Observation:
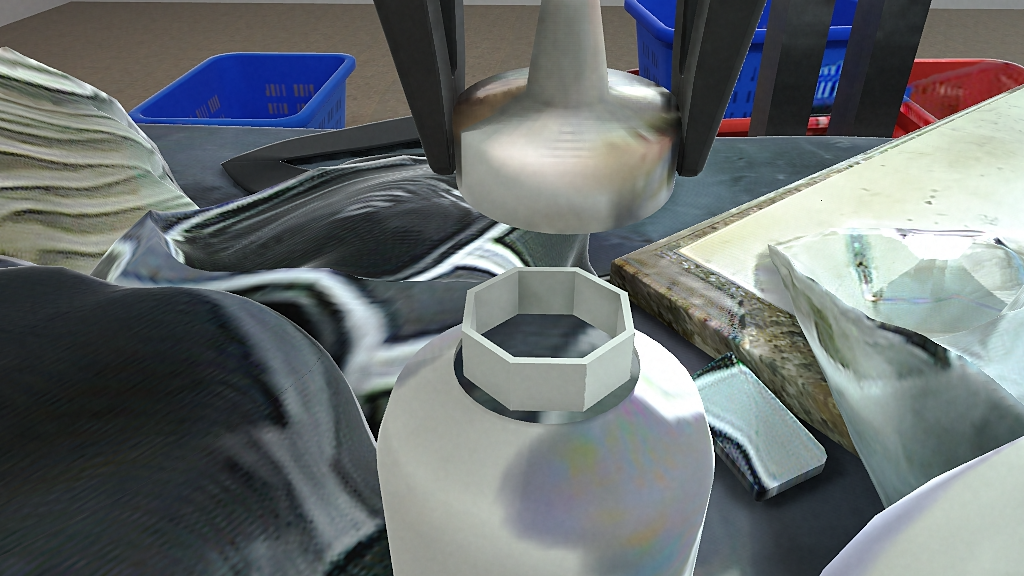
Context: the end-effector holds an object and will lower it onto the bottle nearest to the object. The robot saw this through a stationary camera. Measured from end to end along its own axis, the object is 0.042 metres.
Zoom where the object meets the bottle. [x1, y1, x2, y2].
[320, 0, 820, 500]
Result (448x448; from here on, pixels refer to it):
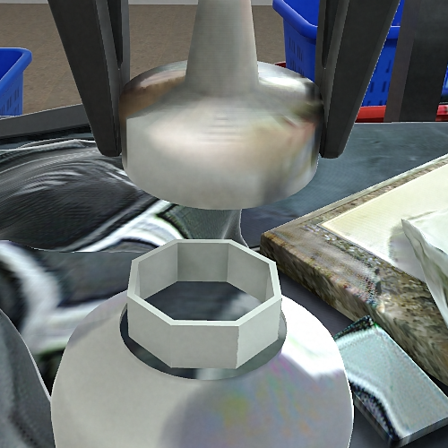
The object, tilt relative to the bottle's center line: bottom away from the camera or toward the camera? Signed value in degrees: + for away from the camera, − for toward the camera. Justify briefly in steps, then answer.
Bottom at [218, 159]
20 mm back along its center line: [222, 57]
If it were straight, that would be at [222, 54]
The difference has a component of 3.0 px toward the camera
At about 1.61 px/mm, that's 3.0 / 1.61 = 1.9 mm
Its upper end leans asin(1.9 / 20) = 5° that way, so its bottom points away from the camera
So: 5
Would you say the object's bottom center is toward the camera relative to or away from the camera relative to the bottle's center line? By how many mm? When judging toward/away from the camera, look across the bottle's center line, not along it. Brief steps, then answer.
Bottom at [218, 159], bottle at [203, 277]
Gap along the axis ≈ 20.9 mm
Pushed straight on, it lands at [215, 251]
Its miss has a component of 26.8 px away from the camera
Scale that way ≈ 2.71 px/mm
Offset = 26.8 / 2.71 = 9.9 mm
So: Away, 9.9 mm
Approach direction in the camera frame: [0.01, 0.84, 0.54]
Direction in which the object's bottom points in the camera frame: [0.01, 0.79, 0.62]
